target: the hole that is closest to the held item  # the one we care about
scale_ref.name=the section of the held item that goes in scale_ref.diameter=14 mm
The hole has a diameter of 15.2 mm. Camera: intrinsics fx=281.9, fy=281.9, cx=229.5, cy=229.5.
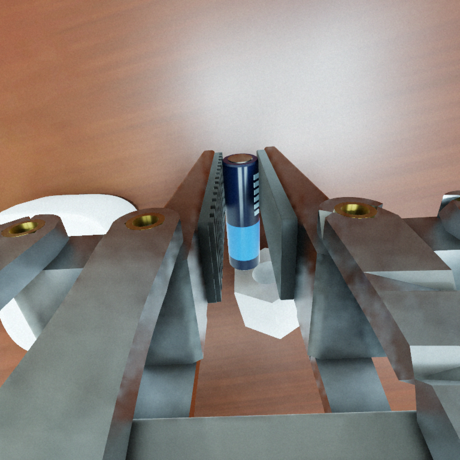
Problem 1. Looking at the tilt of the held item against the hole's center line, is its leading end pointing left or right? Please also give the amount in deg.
Left, 10 degrees

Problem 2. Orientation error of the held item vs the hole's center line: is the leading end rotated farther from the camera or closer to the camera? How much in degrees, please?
Closer, 1 degree

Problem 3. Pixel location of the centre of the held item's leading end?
(244, 263)

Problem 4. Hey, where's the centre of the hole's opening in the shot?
(268, 272)

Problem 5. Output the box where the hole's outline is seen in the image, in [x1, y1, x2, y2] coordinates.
[252, 261, 284, 284]

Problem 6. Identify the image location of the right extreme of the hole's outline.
(283, 268)

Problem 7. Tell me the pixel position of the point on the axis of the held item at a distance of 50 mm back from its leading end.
(240, 158)

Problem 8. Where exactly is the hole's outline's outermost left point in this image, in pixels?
(252, 276)

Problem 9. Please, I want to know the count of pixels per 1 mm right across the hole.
2.1

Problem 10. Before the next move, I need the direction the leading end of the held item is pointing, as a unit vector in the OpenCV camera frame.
[0.06, 0.84, 0.54]

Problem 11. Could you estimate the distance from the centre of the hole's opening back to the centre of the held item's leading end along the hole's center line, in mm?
8 mm

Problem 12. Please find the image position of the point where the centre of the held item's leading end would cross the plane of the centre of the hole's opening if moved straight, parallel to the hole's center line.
(248, 275)

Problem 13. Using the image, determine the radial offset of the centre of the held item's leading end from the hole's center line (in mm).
10 mm
